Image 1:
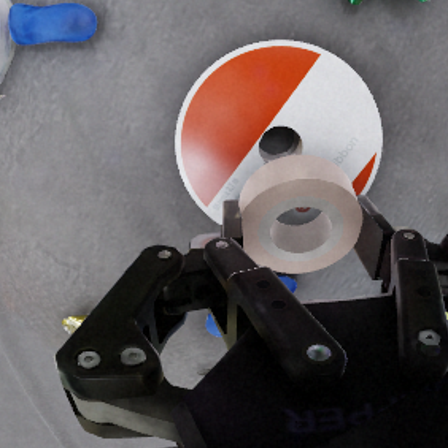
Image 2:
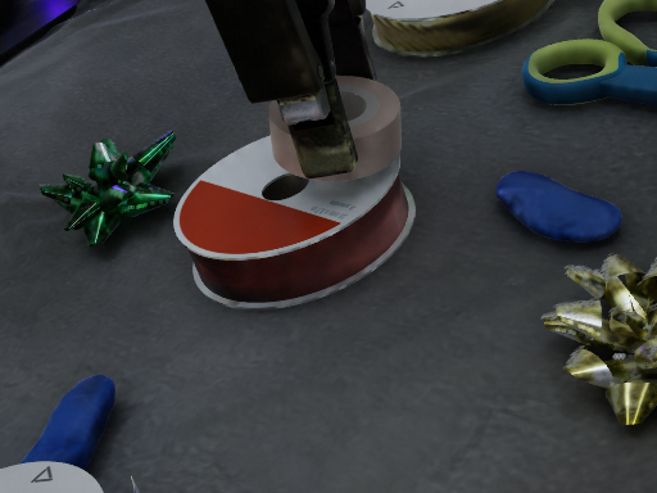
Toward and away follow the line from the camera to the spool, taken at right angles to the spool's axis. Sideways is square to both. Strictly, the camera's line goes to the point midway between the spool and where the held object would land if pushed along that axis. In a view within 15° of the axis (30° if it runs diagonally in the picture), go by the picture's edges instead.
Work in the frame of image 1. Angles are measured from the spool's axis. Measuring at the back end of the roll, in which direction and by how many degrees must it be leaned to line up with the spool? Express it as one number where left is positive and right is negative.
-5°
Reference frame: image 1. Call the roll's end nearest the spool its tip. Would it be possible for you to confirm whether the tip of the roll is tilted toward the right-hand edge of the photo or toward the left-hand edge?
It is tilted toward the right-hand edge.
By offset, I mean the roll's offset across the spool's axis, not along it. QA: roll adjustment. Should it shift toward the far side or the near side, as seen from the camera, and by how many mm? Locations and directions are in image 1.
Near side, 25 mm
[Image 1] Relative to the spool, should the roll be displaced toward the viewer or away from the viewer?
Toward the viewer
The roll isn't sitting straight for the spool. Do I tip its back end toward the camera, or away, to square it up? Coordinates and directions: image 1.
Toward
